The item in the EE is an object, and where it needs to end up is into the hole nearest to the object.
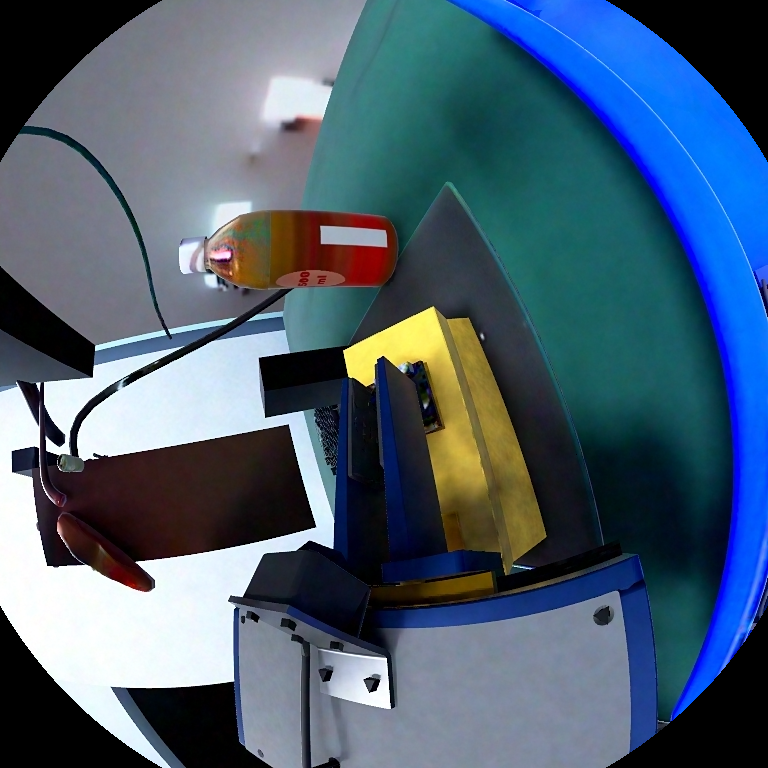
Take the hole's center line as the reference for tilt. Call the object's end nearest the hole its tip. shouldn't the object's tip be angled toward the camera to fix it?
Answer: no
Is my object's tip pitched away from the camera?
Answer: No.
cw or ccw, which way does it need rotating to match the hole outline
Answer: cw
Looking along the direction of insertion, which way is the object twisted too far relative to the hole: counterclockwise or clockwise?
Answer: counterclockwise
